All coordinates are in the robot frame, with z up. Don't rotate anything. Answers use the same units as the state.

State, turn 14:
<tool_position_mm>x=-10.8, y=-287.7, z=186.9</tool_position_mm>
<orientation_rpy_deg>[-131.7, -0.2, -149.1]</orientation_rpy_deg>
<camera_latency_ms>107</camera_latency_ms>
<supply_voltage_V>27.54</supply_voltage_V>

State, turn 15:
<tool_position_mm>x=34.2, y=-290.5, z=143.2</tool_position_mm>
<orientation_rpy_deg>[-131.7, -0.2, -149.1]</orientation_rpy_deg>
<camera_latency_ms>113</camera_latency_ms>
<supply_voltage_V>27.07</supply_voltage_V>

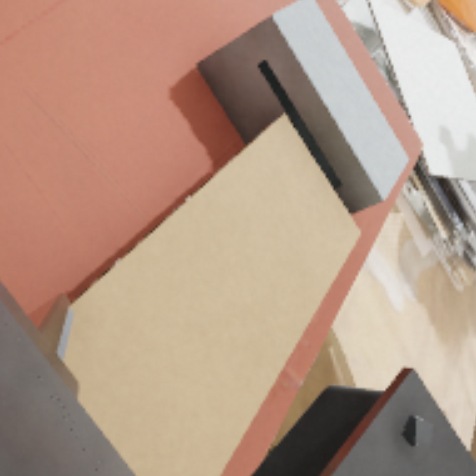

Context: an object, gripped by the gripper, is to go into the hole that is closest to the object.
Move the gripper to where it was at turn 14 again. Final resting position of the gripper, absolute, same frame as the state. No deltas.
x=-10.8, y=-287.7, z=186.9
